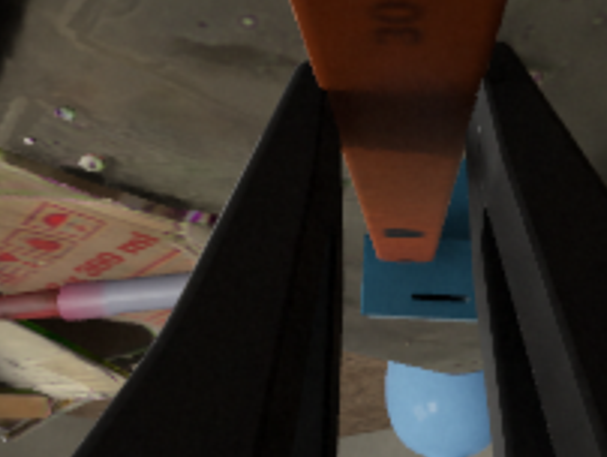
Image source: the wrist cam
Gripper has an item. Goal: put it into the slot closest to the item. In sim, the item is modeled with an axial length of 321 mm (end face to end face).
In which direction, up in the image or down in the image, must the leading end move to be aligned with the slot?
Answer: Down
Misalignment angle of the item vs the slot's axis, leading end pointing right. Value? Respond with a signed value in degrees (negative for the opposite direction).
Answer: 0
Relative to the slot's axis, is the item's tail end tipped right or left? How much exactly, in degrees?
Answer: 0°
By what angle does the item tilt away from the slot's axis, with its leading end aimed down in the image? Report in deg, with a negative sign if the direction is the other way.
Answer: 1
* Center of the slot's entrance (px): (440,298)
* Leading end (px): (405,261)
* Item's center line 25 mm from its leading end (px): (405,249)
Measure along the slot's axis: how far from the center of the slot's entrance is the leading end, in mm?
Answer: Hard to tell when looking along the axis: about 0 to 6 mm. A look from the side would settle it.
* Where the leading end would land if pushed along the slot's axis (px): (405,261)
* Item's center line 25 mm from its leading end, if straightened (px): (404,250)
